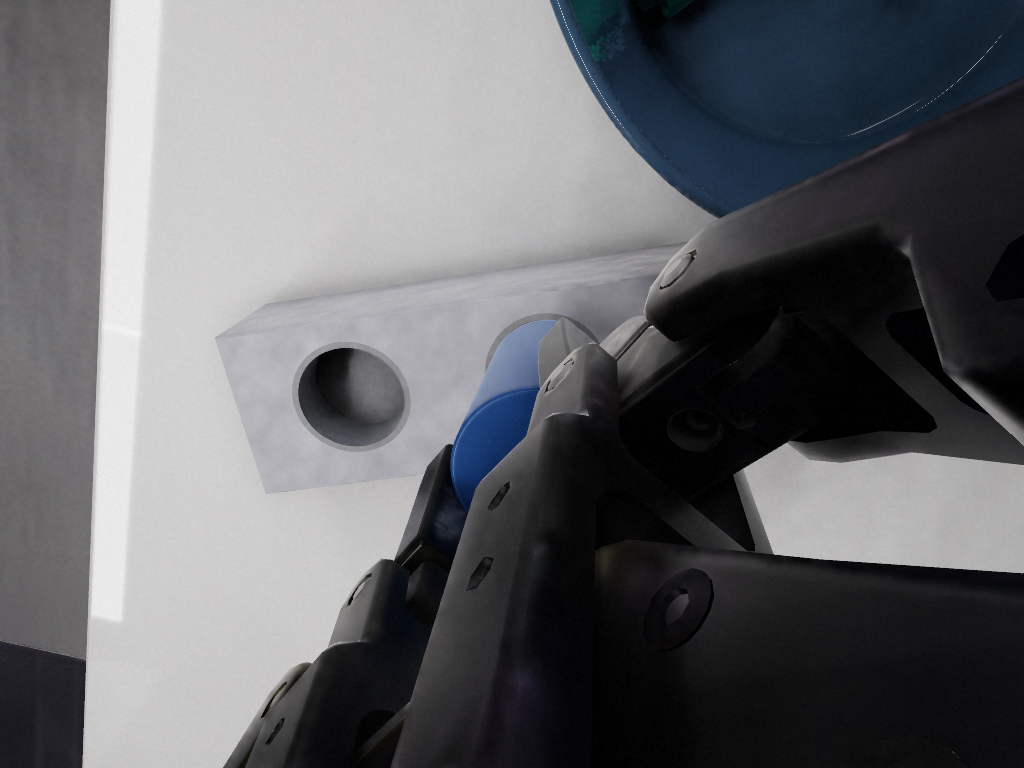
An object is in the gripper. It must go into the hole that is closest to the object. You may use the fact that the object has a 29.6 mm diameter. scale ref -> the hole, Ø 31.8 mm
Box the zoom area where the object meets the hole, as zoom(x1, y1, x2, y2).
zoom(420, 190, 690, 460)
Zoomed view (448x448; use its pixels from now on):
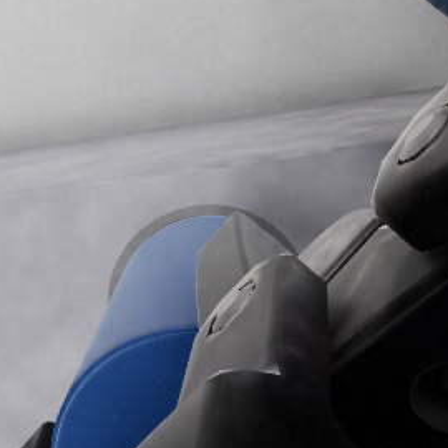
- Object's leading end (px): (211, 308)
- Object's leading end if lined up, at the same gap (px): (212, 349)
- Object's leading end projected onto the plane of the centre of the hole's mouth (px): (207, 265)
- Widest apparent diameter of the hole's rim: 181 px
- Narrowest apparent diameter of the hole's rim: 169 px
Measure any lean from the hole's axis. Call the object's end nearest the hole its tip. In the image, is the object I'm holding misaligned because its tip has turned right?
Yes
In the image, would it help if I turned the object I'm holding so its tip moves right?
No
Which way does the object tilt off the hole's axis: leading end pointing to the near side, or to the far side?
Far side
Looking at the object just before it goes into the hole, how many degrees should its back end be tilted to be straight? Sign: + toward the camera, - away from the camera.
-4.8°
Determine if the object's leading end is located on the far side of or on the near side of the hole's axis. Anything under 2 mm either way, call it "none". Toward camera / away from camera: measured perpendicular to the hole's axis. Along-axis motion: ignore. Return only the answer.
Near side
